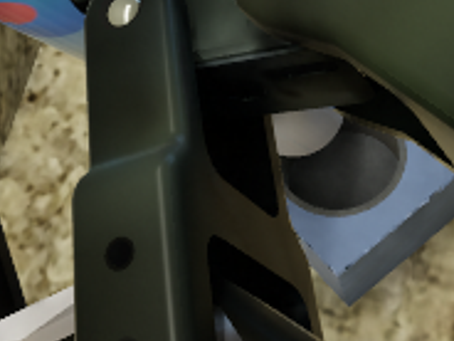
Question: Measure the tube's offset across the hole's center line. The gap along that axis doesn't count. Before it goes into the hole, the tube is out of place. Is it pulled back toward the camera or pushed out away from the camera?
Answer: Pushed out
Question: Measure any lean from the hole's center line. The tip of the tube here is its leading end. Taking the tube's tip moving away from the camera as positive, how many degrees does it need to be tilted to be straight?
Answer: -17°
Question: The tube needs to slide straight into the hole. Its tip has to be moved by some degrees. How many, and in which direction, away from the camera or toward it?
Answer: 17 degrees, toward the camera.
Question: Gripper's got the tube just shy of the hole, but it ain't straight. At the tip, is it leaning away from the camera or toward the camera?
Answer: Away
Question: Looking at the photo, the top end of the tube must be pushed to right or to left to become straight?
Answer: right
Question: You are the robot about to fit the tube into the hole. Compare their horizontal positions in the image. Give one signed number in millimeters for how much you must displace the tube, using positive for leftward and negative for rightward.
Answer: -8.5 mm
